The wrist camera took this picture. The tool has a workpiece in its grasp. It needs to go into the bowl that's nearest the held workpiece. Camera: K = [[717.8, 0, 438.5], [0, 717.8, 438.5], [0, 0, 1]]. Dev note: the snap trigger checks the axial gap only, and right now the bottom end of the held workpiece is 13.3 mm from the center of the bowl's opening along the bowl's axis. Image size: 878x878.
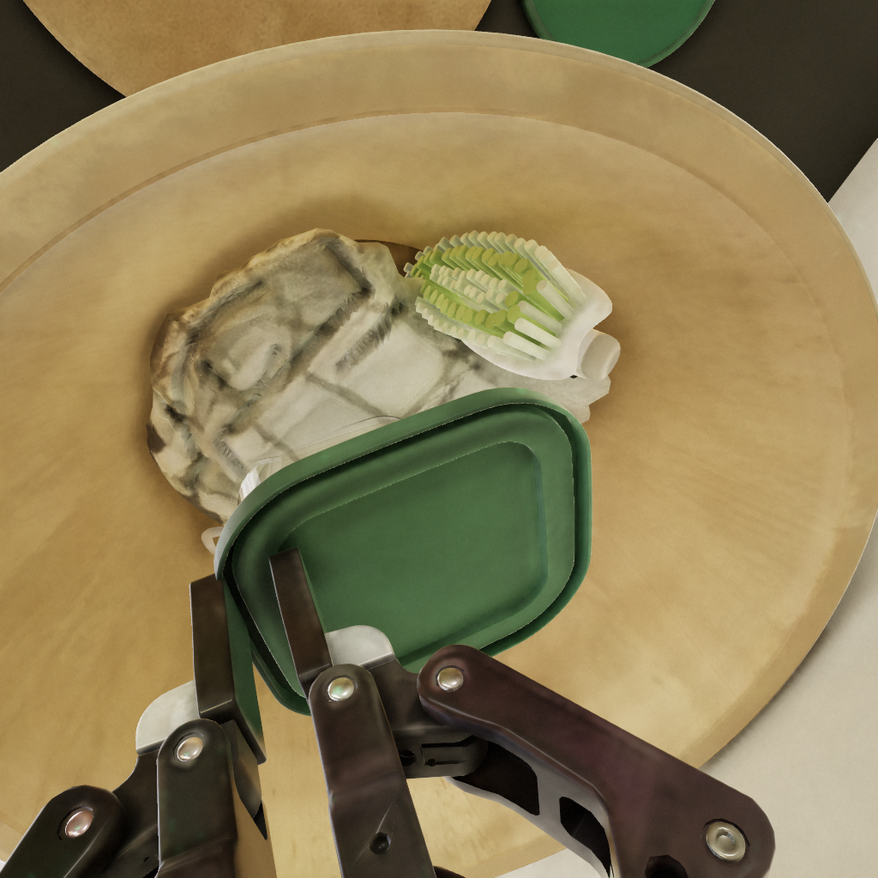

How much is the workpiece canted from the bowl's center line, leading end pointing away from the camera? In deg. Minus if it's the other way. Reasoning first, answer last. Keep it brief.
Leading end at [420, 560]
10 mm back along its center line: [435, 587]
If it were straight, that would be at [429, 585]
The difference has a component of 4.4 px away from the camera
At about 2.91 px/mm, that's 4.4 / 2.91 = 1.5 mm
Its tail end leans asin(1.5 / 10) = 9° that way, so its leading end points towards the camera
So: -9
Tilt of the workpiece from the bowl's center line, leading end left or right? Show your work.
Leading end at [420, 560]
10 mm back along its center line: [435, 587]
If it were straight, that would be at [429, 585]
The difference has a component of 5.5 px right
At about 3.99 px/mm, that's 5.5 / 3.99 = 1.4 mm
Its tail end leans asin(1.4 / 10) = 8° that way, so its leading end points left
So: Left
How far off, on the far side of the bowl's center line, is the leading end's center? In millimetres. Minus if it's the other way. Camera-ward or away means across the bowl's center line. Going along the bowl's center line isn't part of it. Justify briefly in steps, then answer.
Leading end at [420, 560], bowl at [436, 611]
Gap along the axis ≈ 13.3 mm
Pushed straight in, it lands at [410, 529]
Its miss has a component of 86.3 px towards the camera
Scale that way ≈ 2.56 px/mm
Offset = 86.3 / 2.56 = 33.7 mm
So: -33.7
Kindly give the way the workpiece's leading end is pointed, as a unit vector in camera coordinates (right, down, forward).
[-0.39, -0.57, 0.72]
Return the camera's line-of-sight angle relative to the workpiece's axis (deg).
51°
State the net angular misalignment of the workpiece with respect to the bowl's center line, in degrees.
12°
